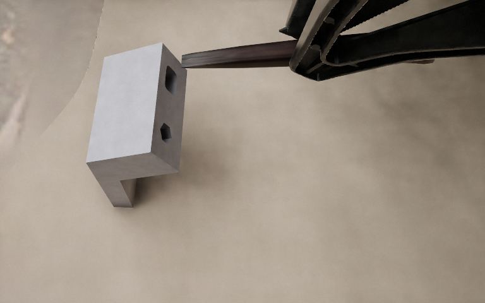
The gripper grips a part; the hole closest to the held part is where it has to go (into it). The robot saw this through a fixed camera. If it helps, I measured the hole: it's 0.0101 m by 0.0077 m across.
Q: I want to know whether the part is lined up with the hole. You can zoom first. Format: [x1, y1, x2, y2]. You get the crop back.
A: [150, 0, 260, 110]
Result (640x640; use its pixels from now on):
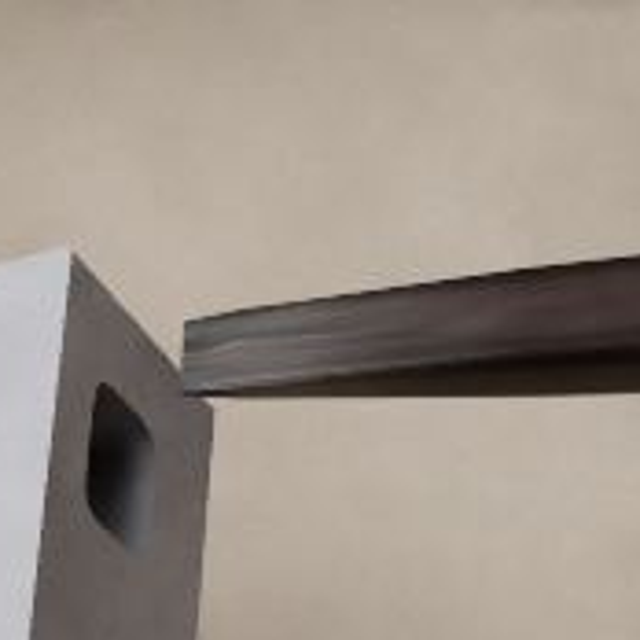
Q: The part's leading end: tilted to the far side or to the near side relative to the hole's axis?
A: near side
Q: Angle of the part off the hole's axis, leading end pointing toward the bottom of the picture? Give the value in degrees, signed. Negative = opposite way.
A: -8.5
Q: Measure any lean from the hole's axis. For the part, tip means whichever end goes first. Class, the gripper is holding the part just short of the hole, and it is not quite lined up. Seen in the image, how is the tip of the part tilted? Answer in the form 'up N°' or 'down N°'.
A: up 8.5°
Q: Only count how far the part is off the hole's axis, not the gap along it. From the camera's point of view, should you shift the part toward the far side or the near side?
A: The near side
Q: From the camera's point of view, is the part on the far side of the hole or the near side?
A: The far side
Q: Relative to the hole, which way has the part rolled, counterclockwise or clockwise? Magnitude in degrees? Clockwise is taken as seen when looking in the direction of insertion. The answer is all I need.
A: 5.7 degrees counterclockwise
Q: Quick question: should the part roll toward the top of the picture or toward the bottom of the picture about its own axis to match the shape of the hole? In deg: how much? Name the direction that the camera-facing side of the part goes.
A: 5.7 degrees up
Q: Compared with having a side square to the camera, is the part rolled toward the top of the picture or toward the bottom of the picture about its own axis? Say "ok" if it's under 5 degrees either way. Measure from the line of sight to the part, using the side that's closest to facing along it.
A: up
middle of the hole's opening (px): [121, 470]
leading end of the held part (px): [182, 358]
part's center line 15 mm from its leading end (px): [414, 341]
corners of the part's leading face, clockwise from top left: [182, 315], [187, 325], [183, 401], [178, 392]
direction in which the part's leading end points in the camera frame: [-0.99, 0.04, 0.14]
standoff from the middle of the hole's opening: 4.3 mm
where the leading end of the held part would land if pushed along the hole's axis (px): [124, 372]
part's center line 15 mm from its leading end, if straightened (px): [396, 307]
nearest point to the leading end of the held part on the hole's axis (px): [180, 457]
